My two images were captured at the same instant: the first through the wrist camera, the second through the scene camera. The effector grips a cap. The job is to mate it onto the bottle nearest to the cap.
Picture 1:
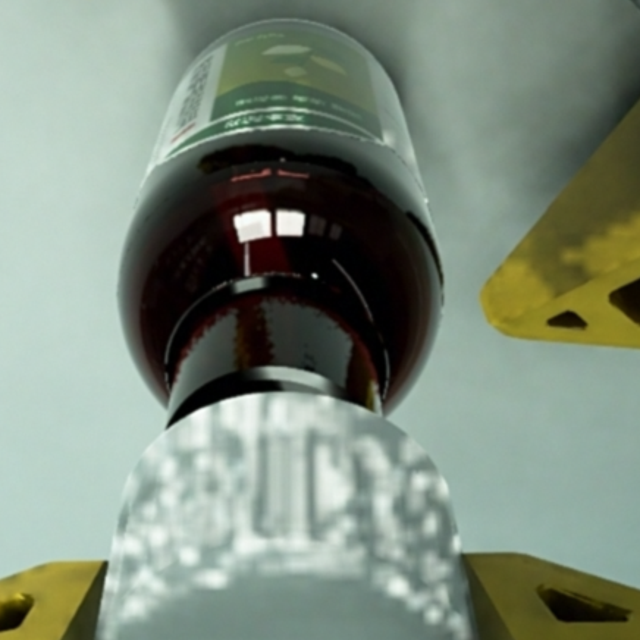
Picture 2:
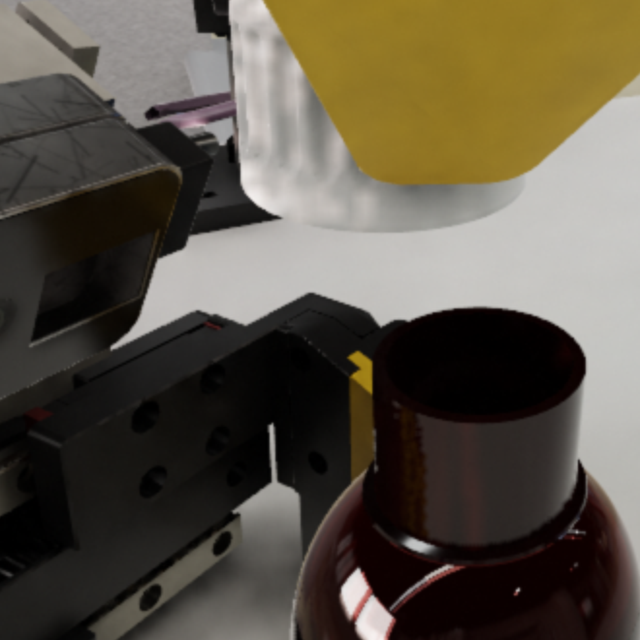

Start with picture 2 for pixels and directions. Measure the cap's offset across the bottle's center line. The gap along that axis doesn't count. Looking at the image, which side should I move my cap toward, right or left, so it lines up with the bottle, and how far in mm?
Right, 10.6 mm
